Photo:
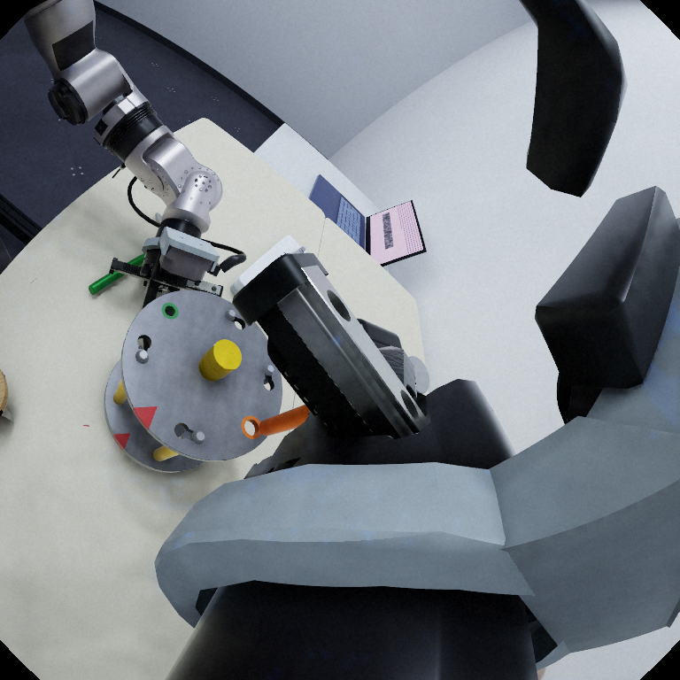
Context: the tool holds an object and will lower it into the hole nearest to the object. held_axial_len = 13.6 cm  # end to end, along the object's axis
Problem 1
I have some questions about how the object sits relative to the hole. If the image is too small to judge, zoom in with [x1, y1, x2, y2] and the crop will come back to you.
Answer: [220, 370, 320, 470]
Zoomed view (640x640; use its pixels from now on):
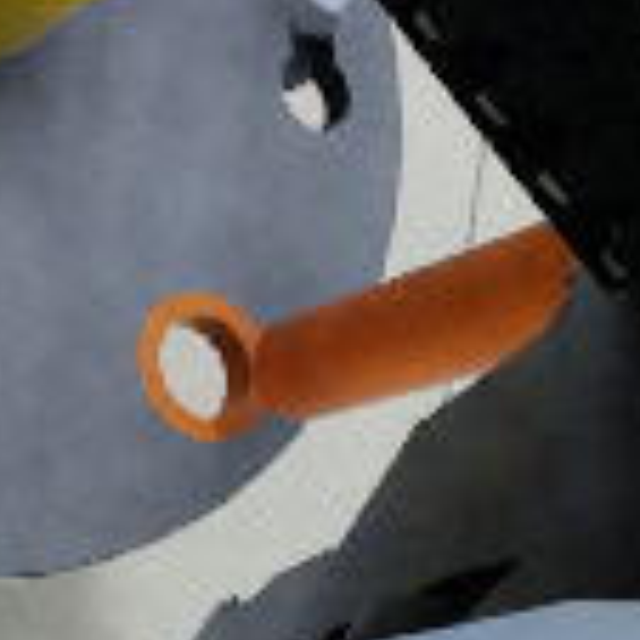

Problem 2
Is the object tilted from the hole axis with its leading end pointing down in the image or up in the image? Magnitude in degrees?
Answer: 1° up

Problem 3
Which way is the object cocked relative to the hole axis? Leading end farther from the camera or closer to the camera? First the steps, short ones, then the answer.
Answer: Leading end at (284, 373)
50 mm back along its center line: (524, 296)
If it were straight, that would be at (571, 261)
The difference has a component of 53.3 px closer to the camera
At about 7.61 px/mm, that's 53.3 / 7.61 = 7.0 mm
Its tail end leans asin(7.0 / 50) = 8° that way, so its leading end points farther from the camera
Answer: farther

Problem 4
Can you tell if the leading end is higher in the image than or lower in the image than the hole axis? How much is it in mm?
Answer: 4.1 mm lower

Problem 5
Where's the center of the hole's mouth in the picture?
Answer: (206, 366)

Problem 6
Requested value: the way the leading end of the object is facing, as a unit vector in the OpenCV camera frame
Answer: [-0.64, 0.37, 0.68]

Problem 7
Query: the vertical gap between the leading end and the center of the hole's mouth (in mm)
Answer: 11.2

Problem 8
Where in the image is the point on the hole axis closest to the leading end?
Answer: (257, 345)

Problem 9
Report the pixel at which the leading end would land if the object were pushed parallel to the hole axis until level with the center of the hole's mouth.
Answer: (233, 393)
